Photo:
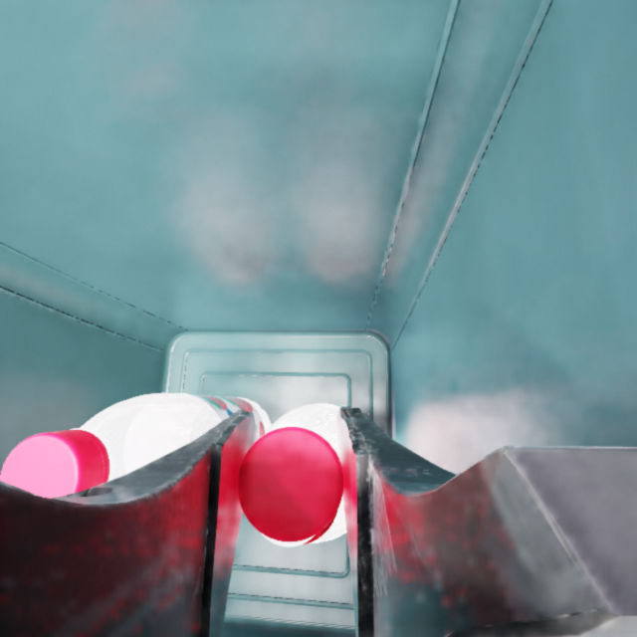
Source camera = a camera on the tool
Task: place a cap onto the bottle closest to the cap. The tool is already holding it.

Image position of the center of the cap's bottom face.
[294, 478]

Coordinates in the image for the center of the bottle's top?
[287, 505]

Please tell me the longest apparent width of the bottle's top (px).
83 px

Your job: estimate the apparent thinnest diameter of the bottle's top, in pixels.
75 px

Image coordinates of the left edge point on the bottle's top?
[250, 504]

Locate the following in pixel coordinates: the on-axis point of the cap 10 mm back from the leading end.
[291, 481]

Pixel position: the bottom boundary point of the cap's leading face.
[292, 534]

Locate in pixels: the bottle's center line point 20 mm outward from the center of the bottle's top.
[273, 523]

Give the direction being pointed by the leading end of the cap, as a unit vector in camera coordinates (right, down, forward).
[0.03, 0.31, 0.95]

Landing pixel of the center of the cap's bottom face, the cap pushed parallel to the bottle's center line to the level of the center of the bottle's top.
[295, 477]

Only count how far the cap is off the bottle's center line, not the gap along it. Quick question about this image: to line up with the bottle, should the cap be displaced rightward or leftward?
It should be displaced leftward.

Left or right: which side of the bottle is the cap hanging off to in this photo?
right

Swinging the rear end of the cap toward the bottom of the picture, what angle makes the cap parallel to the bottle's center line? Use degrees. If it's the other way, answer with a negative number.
+6

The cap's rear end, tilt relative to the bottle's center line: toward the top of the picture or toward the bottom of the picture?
Up

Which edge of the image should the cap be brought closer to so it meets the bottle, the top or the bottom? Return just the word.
bottom

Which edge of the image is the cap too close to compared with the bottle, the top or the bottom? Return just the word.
top

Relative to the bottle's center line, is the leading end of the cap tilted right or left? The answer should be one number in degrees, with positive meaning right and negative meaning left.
-5

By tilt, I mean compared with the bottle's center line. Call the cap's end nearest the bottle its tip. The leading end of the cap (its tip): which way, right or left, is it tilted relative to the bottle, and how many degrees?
Left, 5°
